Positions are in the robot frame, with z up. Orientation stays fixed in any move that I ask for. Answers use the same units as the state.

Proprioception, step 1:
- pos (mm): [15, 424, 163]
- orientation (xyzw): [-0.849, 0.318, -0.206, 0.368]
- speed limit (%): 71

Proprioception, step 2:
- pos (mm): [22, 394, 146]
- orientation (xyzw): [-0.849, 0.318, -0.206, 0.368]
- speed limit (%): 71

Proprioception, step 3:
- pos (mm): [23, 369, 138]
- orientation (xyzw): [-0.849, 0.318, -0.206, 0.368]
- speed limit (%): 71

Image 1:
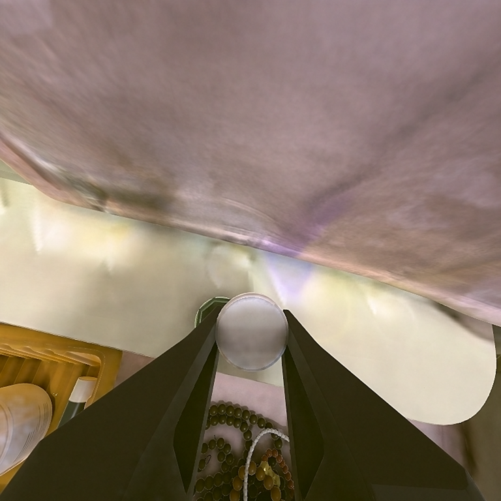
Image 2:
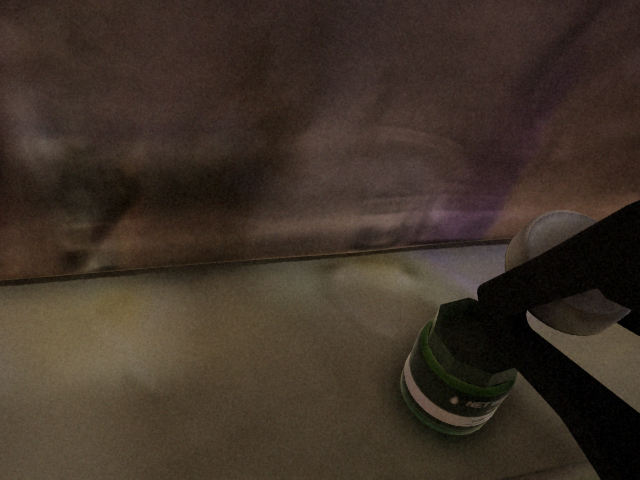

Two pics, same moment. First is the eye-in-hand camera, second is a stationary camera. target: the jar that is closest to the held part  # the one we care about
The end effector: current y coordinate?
369
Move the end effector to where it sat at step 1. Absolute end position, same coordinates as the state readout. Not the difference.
[15, 424, 163]
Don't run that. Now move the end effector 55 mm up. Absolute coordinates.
[23, 369, 193]
